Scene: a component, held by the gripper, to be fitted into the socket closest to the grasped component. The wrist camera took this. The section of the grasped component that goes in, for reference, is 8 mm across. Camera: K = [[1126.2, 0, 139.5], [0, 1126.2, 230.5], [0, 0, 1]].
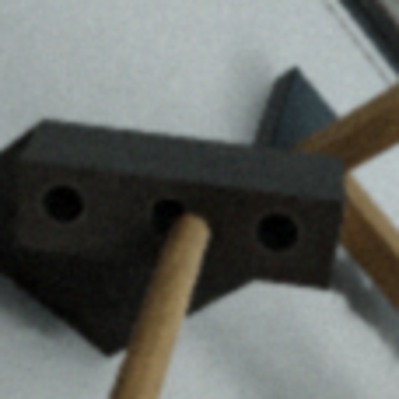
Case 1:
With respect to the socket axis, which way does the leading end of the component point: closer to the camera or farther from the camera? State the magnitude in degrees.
Closer, 3°
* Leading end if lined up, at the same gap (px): (167,225)
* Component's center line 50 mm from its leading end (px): (146,361)
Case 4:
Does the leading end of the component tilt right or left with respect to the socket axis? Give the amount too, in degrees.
Right, 2°
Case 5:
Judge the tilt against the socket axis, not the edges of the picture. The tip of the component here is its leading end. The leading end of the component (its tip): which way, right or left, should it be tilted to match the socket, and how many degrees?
Left, 2°
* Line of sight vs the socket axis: 25°
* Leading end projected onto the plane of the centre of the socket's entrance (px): (192,222)
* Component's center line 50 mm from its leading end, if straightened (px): (162,350)
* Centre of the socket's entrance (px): (169,218)
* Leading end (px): (190,229)
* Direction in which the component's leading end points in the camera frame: [0.19, -0.46, 0.87]
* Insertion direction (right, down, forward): [0.14, -0.42, 0.90]
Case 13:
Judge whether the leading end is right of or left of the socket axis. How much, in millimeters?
Right, 5 mm
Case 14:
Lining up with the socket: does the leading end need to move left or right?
Left
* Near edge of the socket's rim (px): (173,199)
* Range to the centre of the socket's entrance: 24.1 cm
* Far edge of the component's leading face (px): (186,245)
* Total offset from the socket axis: 5 mm
